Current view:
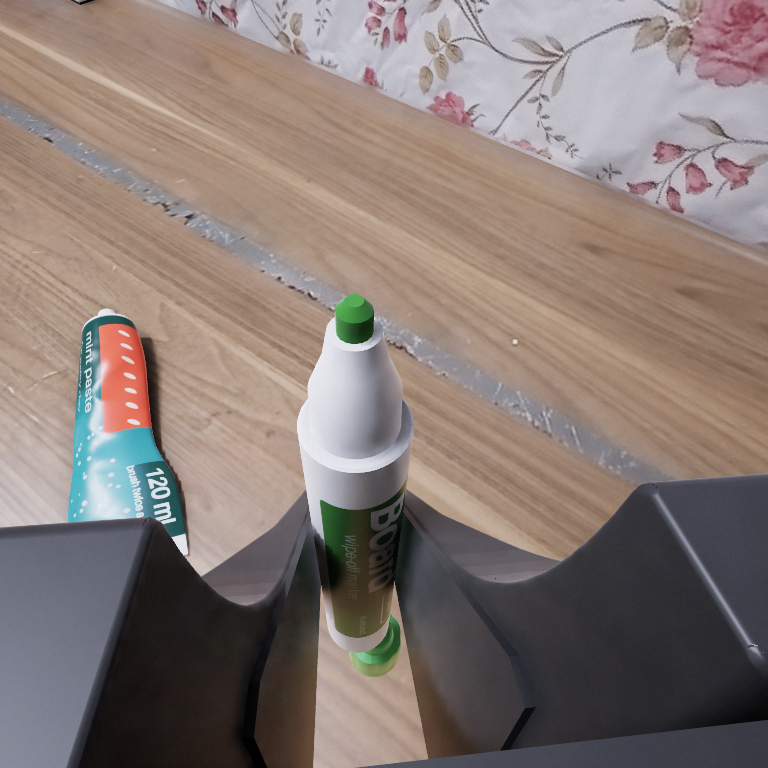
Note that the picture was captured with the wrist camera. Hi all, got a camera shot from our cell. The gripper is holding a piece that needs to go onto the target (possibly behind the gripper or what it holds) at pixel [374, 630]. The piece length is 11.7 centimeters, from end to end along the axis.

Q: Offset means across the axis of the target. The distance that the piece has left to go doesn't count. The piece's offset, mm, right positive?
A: -4.7 mm

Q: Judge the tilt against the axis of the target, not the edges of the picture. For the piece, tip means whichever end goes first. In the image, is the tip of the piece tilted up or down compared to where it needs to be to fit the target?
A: down

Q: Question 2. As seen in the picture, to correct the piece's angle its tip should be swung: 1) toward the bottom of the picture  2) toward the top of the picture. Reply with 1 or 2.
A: 2

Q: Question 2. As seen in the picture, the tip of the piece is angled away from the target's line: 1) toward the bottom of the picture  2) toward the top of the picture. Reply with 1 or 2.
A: 1
